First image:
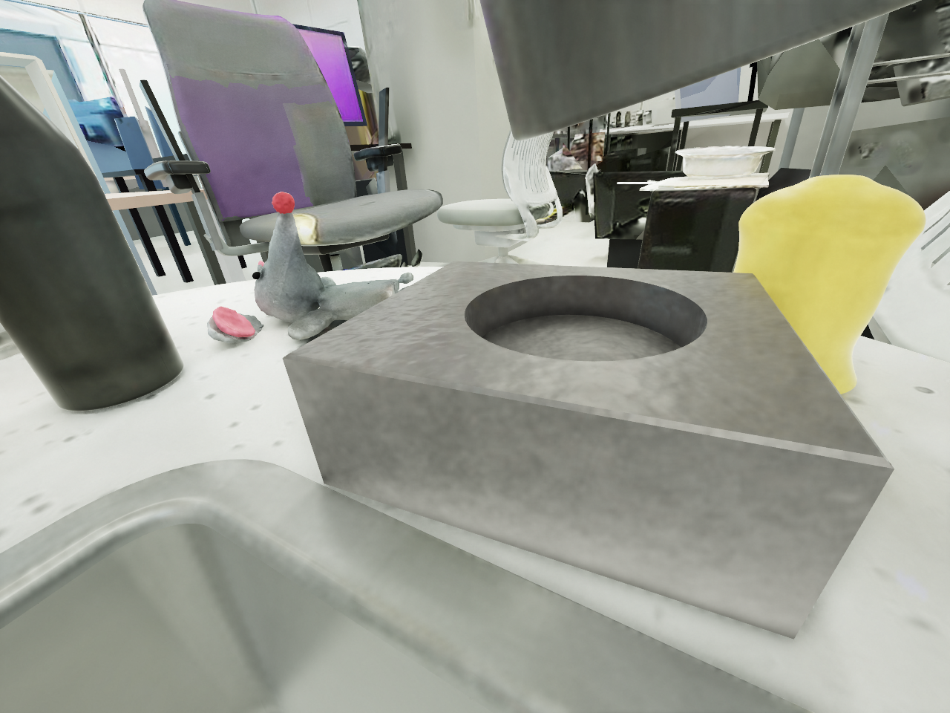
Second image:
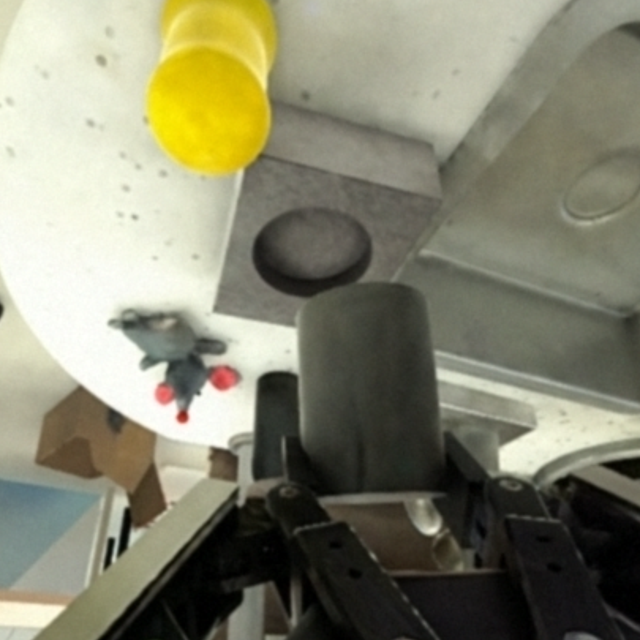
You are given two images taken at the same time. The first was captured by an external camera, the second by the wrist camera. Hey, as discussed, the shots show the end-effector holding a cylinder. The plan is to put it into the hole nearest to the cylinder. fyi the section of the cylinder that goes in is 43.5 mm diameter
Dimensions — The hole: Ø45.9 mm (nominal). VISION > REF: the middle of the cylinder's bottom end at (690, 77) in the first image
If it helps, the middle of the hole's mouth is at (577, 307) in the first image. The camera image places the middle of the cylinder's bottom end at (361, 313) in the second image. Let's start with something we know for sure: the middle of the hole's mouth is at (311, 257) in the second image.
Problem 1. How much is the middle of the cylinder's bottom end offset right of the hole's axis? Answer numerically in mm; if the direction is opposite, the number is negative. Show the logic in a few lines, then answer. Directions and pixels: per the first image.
Leading end at (690, 77), hole at (577, 307)
Gap along the axis ≈ 34.8 mm
Pushed straight in, it lands at (647, 341)
Its miss has a component of 72.5 px right
Scale that way ≈ 5.82 px/mm
Offset = 72.5 / 5.82 = 12.5 mm
Answer: 12.5
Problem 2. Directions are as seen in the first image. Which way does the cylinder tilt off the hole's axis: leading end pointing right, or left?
Right
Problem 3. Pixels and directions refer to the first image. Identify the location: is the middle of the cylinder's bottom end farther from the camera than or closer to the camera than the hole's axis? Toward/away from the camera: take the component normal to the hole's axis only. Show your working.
The first image: leading end at (690, 77), hole at (577, 307)
The second image: leading end at (361, 313), hole at (311, 257)
Let g be the gap along the axis, d the offset away from the first image's camera, and s the offset to the right in the first image
s ≈ 12.5 mm
In the first image it looks 27.6 mm out along the axis: 0.94 g + 0.35 d - 0.03 s = 27.6
In the second image it looks 16.4 mm across the axis (right is positive): -0.97 d + 0.25 s = 16.4
Solving: g = 34.9 mm, d = -13.7 mm
Answer: Closer
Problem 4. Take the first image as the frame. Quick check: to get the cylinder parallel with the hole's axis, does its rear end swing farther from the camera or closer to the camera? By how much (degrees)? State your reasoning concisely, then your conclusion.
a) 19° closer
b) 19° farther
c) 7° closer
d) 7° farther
If it were straight, the cylinder would be seen about 96° from end-on
It's seen about 89° from end-on
Its rear end leans 96 - 89 = 7° closer to the camera, so its leading end points farther from the camera
Answer: d
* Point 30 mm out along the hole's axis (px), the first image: (588, 135)
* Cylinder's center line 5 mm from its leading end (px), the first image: (687, 26)
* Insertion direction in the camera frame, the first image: [0.06, 0.89, 0.46]
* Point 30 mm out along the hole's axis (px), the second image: (311, 319)
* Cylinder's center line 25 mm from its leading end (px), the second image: (366, 384)
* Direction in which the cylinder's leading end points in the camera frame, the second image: [-0.03, -0.98, 0.21]
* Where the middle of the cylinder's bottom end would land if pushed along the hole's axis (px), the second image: (356, 237)
